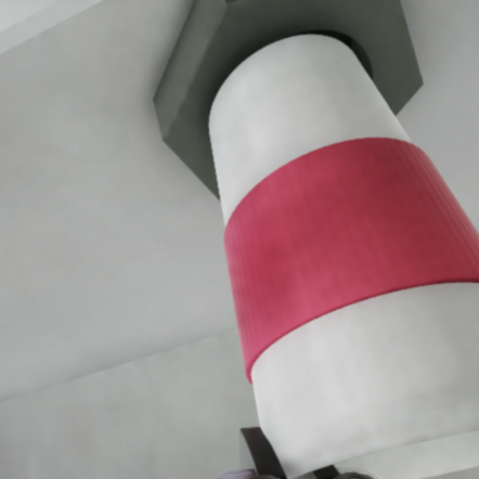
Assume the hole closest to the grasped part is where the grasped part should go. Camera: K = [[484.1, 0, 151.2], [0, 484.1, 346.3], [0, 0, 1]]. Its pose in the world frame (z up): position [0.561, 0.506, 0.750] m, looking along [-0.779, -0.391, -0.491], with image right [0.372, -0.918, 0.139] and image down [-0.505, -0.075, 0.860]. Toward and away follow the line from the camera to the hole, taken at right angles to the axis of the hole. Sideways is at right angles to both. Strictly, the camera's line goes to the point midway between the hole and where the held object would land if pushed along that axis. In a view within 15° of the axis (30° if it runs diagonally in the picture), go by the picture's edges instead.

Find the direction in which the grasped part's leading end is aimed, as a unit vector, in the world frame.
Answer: [0.07, 0.03, -1.00]
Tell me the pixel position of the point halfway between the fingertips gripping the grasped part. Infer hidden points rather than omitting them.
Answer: (272, 452)
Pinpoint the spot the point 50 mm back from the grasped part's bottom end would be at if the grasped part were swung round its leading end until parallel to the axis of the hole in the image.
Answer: (316, 187)
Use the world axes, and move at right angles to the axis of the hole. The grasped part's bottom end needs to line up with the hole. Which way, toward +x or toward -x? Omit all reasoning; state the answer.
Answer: -x
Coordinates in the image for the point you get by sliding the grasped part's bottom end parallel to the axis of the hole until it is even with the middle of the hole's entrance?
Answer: (280, 104)
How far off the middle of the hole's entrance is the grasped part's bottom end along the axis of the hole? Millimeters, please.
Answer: 3 mm
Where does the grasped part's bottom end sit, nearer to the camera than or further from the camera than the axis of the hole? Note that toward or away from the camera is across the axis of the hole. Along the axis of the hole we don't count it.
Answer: Nearer
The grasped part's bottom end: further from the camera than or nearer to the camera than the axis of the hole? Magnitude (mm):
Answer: Nearer, 7 mm
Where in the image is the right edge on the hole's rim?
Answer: (371, 65)
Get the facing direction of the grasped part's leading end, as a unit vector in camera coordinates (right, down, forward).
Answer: [-0.14, -0.89, 0.43]
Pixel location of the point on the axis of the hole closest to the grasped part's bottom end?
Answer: (293, 117)
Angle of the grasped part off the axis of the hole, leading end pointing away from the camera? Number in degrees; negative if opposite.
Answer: -3.4
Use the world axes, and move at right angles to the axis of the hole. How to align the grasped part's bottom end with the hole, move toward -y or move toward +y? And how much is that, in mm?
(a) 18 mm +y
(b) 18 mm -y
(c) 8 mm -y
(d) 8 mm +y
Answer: c
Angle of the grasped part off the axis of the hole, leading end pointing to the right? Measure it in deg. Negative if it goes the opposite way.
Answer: 2.4
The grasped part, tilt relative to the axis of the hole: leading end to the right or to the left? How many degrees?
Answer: Right, 2.4°
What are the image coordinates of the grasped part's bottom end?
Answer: (282, 109)
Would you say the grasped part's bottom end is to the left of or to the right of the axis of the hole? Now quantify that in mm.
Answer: Left, 3 mm
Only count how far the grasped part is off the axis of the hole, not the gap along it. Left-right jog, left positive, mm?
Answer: -3 mm
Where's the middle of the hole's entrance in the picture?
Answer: (291, 113)
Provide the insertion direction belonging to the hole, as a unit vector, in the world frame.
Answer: [0.00, 0.00, -1.00]
